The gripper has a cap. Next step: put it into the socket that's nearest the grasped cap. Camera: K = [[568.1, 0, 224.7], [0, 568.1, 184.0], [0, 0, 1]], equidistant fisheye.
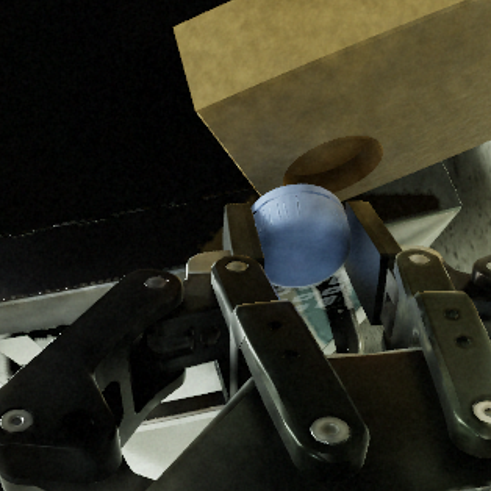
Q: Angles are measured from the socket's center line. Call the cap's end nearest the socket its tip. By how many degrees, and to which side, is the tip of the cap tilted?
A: 3° to the right
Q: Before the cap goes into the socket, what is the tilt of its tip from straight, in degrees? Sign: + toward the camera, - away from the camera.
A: -23°
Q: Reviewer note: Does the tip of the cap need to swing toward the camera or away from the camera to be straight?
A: The tip needs to swing 23° toward the camera.
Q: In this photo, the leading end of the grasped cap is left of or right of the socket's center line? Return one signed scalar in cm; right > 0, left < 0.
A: -1.77
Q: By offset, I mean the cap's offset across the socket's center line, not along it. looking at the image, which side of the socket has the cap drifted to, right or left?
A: left
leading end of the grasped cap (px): (294, 223)
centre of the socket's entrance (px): (333, 168)
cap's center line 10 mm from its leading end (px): (299, 246)
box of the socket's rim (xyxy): [283, 135, 383, 197]
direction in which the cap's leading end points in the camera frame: [-0.05, -0.62, 0.78]
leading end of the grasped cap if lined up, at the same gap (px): (348, 206)
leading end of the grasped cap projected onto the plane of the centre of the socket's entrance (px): (281, 184)
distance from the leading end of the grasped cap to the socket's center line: 1.78 cm
